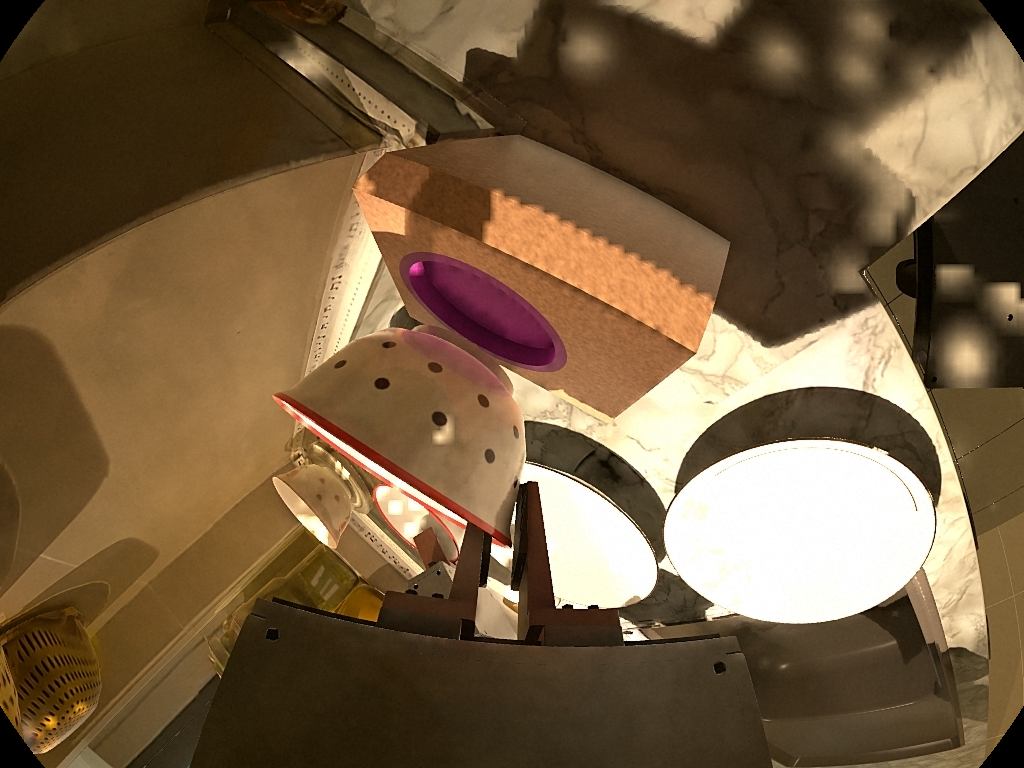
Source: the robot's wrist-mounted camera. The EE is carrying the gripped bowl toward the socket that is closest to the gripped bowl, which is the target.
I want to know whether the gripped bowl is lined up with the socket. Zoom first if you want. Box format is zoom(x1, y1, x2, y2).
zoom(330, 200, 680, 550)
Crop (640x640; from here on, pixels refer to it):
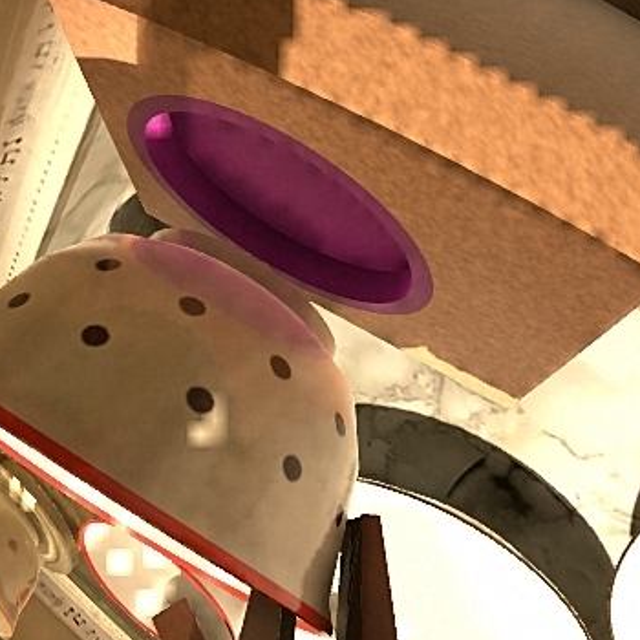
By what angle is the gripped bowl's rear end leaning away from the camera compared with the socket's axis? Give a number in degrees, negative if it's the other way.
-8
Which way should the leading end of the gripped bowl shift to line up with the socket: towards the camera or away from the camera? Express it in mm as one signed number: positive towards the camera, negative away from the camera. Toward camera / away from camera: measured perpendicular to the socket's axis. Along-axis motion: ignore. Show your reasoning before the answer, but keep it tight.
Leading end at (239, 301), socket at (273, 215)
Gap along the axis ≈ 21.2 mm
Pushed straight in, it lands at (283, 232)
Its miss has a component of 8.9 px away from the camera
Scale that way ≈ 1.34 px/mm
Offset = 8.9 / 1.34 = 6.6 mm
Answer: 6.6
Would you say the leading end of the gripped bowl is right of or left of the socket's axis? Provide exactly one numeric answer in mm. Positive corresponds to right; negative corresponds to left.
4.3
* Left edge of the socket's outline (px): (144, 134)
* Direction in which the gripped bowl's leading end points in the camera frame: [0.47, -0.80, 0.38]
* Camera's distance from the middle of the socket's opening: 18.7 cm
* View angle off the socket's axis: 70 degrees
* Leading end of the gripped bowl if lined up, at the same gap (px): (227, 286)
